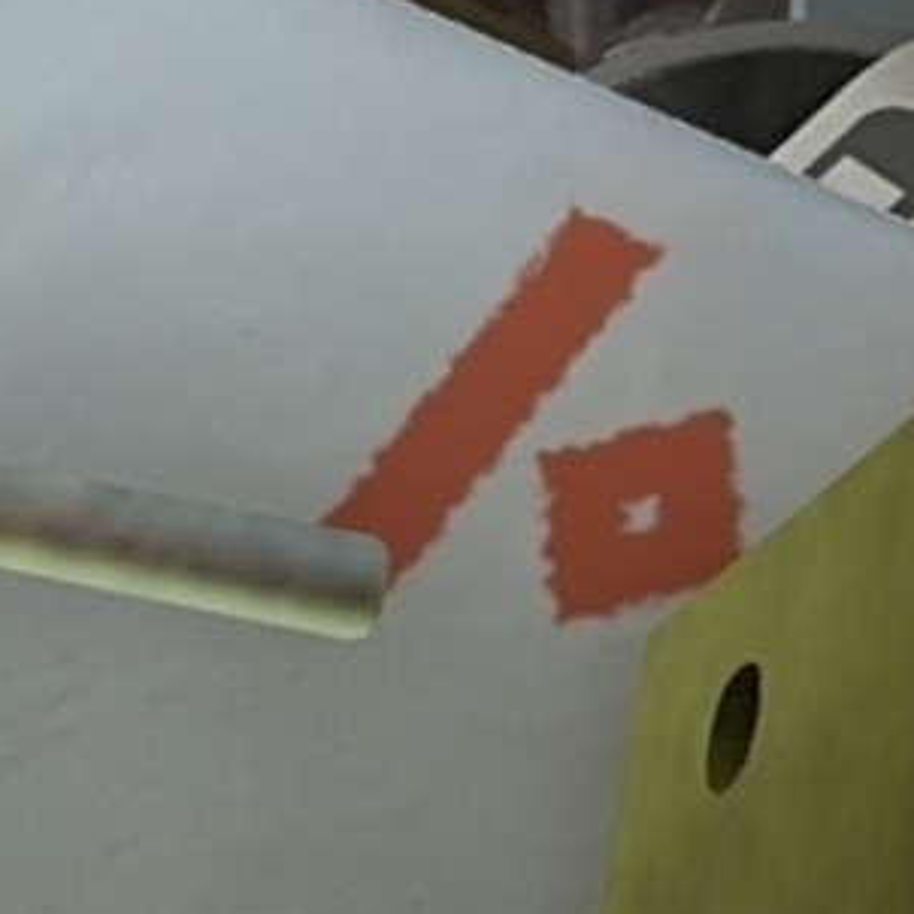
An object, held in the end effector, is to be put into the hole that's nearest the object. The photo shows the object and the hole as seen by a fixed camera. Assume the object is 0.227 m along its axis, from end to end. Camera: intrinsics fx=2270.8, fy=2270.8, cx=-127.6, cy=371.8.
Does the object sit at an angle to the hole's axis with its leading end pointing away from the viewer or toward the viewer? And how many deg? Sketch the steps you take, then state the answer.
If it were straight, the object would be seen about 81° from end-on
It's seen about 84° from end-on
Its tail end leans 84 - 81 = 3° away from the viewer, so its leading end points toward the viewer
=> 3° toward
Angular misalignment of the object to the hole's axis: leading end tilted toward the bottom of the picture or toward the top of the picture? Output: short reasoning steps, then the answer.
Leading end at (380, 591)
10 mm back along its center line: (198, 554)
If it were straight, that would be at (202, 540)
The difference has a component of 14.5 px toward the bottom of the picture
At about 18.23 px/mm, that's 14.5 / 18.23 = 0.8 mm
Its tail end leans asin(0.8 / 10) = 5° that way, so its leading end points toward the top of the picture
=> Up
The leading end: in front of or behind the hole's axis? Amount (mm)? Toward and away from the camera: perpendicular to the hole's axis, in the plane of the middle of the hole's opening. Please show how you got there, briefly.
Leading end at (380, 591), hole at (733, 726)
Gap along the axis ≈ 20.3 mm
Pushed straight in, it lands at (750, 697)
Its miss has a component of 9.0 px toward the viewer
Scale that way ≈ 5.96 px/mm
Offset = 9.0 / 5.96 = 1.5 mm
=> 1.5 mm in front
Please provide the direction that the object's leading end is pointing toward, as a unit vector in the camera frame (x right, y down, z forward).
[0.97, 0.19, -0.12]
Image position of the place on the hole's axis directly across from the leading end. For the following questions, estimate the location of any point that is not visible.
(368, 621)
